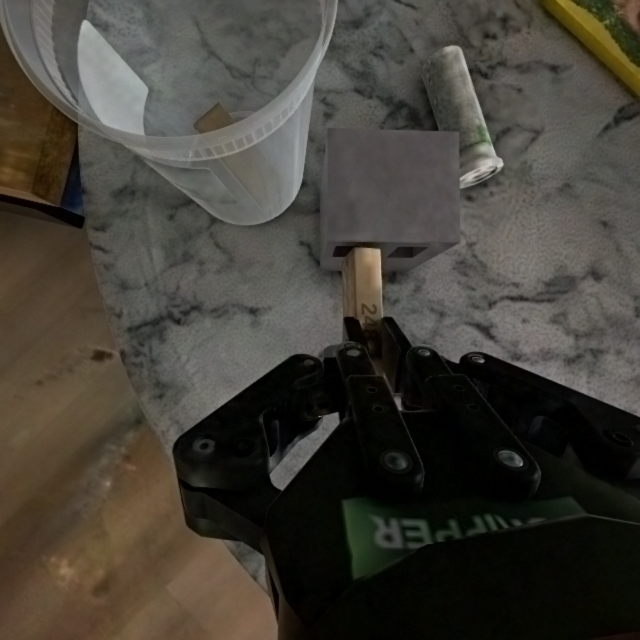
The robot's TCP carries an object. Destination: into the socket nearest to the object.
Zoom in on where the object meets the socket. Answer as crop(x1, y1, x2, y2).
crop(280, 200, 430, 350)
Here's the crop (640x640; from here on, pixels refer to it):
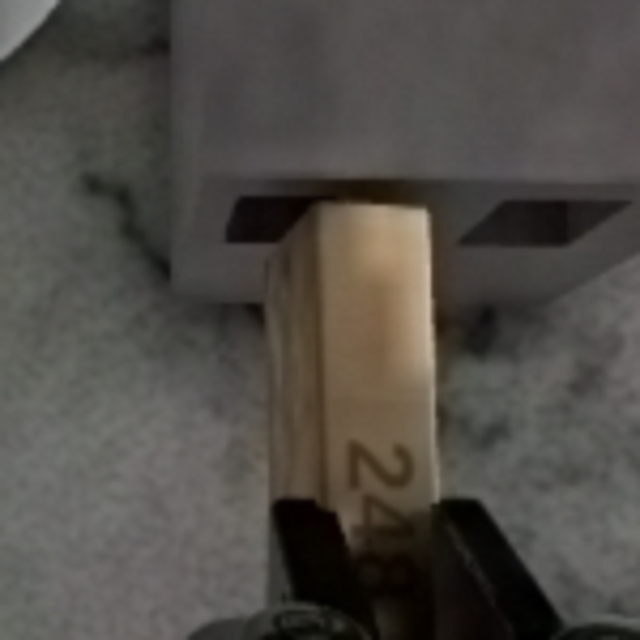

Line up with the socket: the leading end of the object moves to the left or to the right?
Left

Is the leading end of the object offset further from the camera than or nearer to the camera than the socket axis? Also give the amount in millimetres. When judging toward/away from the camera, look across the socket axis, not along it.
Unclear from this view: probably between 17 mm nearer and 6 mm nearer. I'd look again from closer, or from another side.

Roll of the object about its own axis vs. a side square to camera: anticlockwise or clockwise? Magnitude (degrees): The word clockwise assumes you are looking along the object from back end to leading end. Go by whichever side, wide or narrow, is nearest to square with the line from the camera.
Clockwise, 17°

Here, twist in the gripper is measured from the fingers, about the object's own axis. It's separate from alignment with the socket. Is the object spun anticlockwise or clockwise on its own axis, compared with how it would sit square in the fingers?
Clockwise

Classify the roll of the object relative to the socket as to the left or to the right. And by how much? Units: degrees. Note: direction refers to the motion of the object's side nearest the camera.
Right, 8°

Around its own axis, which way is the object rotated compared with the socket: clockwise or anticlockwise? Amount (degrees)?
Clockwise, 8°

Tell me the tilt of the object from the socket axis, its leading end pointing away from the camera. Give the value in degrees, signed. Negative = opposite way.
5

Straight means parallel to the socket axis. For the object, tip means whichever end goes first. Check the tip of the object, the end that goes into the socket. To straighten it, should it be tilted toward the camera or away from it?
Toward the camera

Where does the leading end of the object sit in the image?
(341, 233)

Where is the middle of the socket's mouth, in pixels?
(290, 221)

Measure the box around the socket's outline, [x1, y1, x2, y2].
[220, 195, 370, 244]

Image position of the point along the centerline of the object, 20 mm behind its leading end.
(343, 390)

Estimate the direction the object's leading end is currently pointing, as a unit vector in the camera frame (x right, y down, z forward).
[0.00, -0.99, 0.11]

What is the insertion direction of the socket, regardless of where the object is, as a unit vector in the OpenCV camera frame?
[0.00, -1.00, 0.03]

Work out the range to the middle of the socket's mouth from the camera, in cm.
19.3 cm

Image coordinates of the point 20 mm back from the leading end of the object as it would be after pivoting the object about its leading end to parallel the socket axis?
(341, 392)

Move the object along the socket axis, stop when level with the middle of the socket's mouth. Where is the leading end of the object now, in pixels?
(341, 206)
